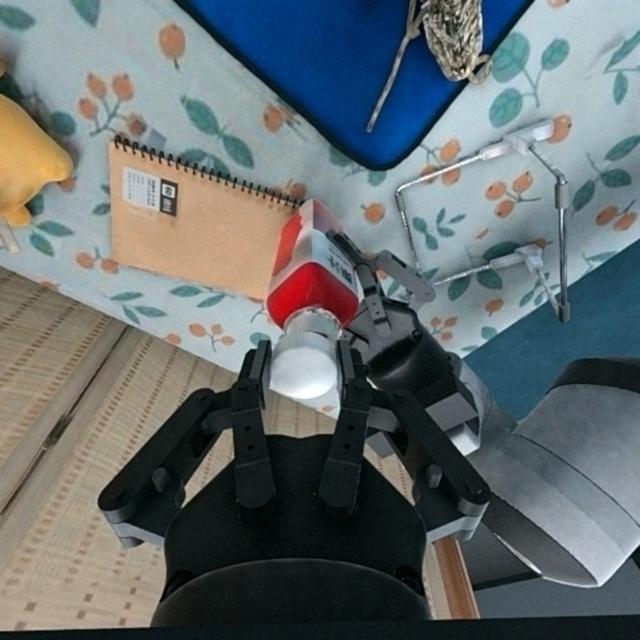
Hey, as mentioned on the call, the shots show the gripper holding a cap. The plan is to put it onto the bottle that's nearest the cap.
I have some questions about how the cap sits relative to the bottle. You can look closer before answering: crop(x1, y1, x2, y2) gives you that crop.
crop(230, 290, 350, 410)
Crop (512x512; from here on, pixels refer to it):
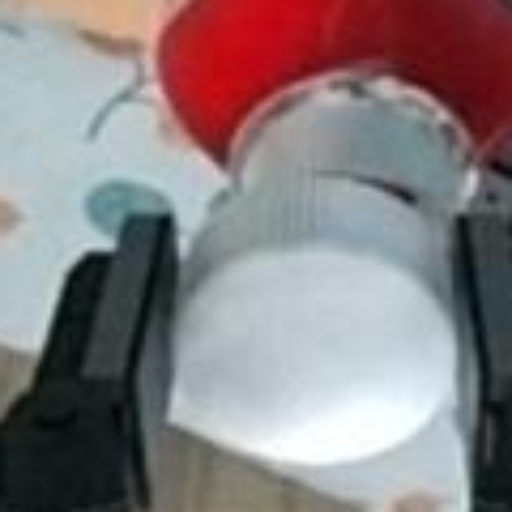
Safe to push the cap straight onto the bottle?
Not yet. Swing the cap's rear end 8.6° to the far side, pivoting on its leading end. Move the cap 5.2 mm right. Then push it straight on.
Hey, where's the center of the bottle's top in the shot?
[351, 250]
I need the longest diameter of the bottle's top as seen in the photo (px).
215
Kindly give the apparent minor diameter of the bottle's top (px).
152
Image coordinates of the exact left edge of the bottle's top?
[242, 249]
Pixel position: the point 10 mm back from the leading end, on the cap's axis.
[315, 332]
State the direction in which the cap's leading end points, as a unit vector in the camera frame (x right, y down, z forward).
[-0.02, -0.52, 0.85]
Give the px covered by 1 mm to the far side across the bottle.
4.6
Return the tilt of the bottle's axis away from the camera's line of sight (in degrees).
45.0
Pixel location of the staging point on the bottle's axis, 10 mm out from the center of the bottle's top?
[351, 298]
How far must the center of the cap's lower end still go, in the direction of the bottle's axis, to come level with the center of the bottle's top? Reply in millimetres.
7.5 mm
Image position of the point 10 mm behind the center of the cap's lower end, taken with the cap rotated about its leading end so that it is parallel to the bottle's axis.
[315, 339]
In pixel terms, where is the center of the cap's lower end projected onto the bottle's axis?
[351, 286]
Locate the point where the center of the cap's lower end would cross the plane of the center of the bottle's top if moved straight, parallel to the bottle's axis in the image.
[317, 252]
